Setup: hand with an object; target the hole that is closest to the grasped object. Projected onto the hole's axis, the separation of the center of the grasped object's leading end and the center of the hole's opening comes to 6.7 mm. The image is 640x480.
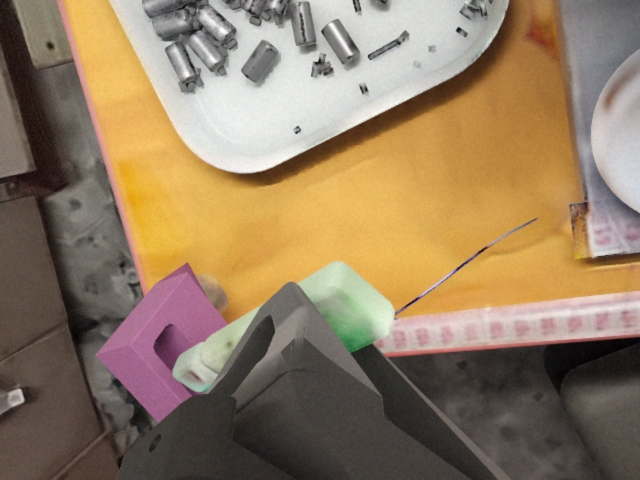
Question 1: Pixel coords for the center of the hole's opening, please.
[185, 362]
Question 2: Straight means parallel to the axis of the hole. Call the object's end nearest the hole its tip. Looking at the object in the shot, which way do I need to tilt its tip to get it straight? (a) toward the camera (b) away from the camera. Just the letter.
a
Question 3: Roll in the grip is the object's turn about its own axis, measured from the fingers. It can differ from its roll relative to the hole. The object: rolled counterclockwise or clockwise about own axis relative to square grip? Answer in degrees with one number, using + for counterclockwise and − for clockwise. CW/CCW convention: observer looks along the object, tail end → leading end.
0
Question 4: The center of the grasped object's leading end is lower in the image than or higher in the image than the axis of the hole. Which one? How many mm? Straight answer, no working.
lower, 9 mm
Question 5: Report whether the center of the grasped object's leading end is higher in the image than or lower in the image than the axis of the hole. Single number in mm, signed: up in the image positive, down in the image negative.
-9
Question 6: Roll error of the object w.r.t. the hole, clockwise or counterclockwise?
counterclockwise
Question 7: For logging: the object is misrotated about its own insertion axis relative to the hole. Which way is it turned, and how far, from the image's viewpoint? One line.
counterclockwise 9 degrees
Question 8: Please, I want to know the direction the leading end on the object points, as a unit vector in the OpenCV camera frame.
[-0.69, 0.44, 0.58]
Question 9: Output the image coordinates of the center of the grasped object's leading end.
[199, 383]
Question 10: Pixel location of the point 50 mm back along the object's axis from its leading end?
[289, 335]
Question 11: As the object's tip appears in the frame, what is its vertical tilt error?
Tip tilted down
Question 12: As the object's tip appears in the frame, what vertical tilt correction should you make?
Tip tilted up
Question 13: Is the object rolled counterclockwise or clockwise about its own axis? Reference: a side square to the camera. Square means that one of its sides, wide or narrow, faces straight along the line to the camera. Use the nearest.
counterclockwise
